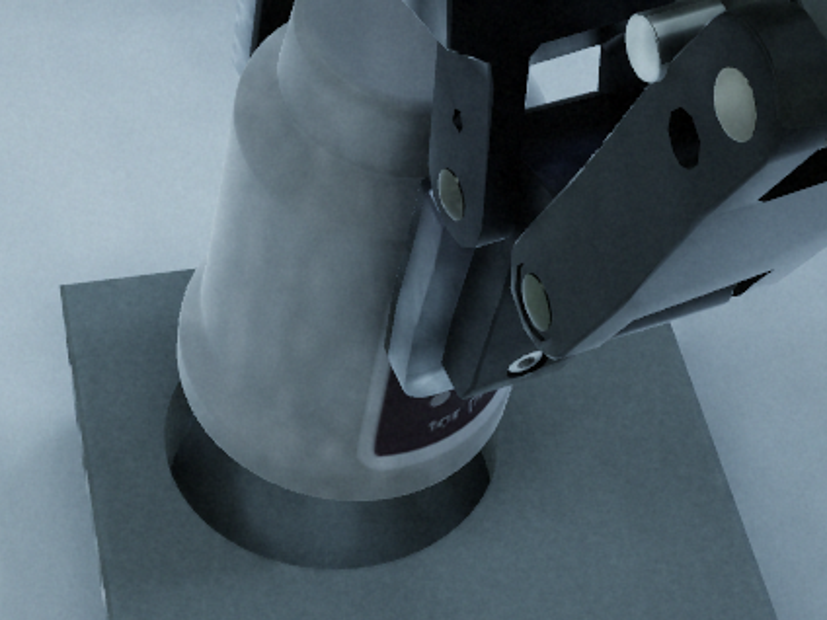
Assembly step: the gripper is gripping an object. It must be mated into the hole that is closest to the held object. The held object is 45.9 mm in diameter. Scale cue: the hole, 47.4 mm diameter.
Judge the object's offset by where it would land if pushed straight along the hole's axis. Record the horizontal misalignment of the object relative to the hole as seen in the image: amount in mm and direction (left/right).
1.3 mm right
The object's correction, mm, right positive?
-1.3 mm
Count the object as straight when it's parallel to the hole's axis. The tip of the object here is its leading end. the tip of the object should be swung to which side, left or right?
right
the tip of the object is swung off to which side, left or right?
left
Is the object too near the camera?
No
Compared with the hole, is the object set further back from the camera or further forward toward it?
Further back
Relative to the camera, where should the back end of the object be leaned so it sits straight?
Away from the camera
